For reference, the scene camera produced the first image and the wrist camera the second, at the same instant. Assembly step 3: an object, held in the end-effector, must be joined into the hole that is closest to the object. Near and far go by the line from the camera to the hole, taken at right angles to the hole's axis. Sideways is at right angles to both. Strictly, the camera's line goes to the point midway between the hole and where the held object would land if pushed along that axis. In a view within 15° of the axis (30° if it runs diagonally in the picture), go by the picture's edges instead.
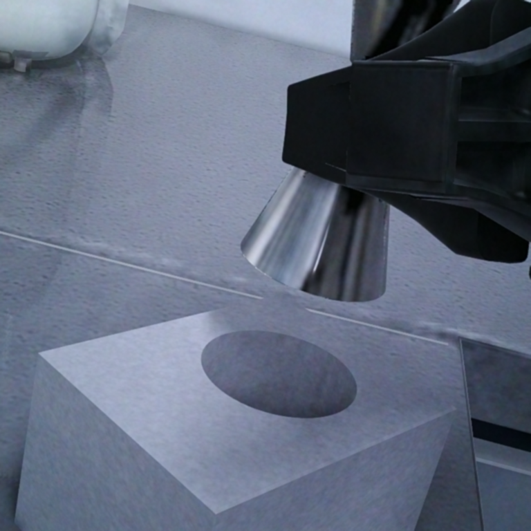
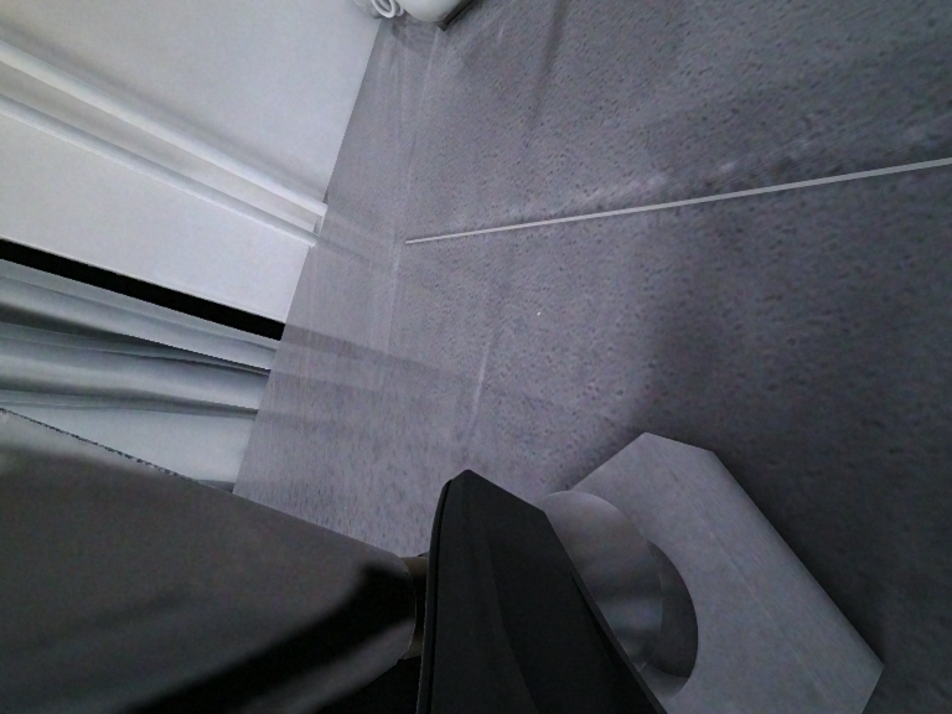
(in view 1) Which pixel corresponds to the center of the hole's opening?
(279, 371)
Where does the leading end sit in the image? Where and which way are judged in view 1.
(313, 265)
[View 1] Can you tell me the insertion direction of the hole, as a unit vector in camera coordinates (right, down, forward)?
[-0.21, 0.89, 0.41]
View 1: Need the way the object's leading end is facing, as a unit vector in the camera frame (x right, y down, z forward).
[-0.28, 0.89, 0.36]
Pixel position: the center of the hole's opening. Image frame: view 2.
(615, 608)
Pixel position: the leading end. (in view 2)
(573, 582)
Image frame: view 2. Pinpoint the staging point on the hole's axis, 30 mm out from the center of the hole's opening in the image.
(551, 624)
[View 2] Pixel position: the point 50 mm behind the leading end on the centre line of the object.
(412, 604)
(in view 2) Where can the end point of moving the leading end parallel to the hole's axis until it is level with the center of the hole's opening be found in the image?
(631, 573)
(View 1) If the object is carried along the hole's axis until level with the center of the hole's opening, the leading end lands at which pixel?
(289, 354)
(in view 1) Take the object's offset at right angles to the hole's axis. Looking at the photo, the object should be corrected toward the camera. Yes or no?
Yes
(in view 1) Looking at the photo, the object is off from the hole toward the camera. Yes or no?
No
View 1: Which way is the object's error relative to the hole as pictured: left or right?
Right
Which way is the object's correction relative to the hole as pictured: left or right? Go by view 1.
Left
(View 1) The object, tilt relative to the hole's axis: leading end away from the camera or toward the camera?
Toward
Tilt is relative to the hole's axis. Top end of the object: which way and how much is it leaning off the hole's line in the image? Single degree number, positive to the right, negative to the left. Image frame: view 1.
4°
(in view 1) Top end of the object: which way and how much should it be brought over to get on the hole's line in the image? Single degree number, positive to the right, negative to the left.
-4°
